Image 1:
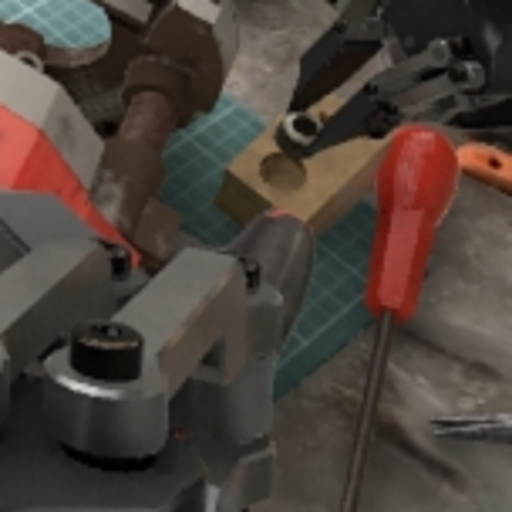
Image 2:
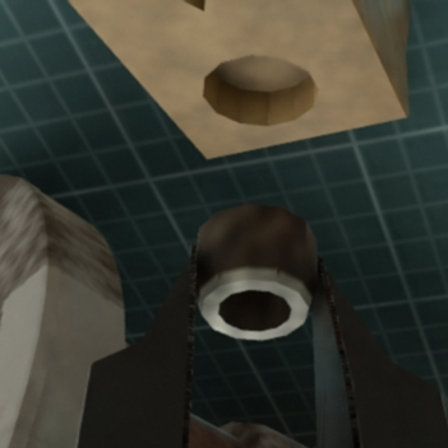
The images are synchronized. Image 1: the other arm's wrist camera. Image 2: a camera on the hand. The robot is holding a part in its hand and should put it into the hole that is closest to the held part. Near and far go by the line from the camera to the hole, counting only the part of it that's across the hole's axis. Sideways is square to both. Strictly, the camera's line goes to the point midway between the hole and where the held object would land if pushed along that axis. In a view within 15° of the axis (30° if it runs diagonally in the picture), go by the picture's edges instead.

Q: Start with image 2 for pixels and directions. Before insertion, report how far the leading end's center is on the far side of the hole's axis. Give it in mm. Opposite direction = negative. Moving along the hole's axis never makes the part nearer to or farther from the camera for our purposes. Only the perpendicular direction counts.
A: -3
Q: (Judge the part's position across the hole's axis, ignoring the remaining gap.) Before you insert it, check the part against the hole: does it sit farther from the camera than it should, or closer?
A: Closer
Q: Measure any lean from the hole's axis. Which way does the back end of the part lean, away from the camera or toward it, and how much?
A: Toward the camera, 12 degrees.
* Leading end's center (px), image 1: (296, 140)
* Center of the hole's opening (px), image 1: (283, 171)
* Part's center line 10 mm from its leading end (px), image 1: (303, 130)
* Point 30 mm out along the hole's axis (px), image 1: (289, 143)
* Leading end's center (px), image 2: (256, 243)
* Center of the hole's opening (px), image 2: (260, 92)
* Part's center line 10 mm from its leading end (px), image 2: (255, 295)
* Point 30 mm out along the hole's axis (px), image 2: (255, 245)
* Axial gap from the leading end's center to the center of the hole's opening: 31 mm
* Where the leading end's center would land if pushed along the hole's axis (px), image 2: (261, 82)
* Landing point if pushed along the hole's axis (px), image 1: (289, 169)
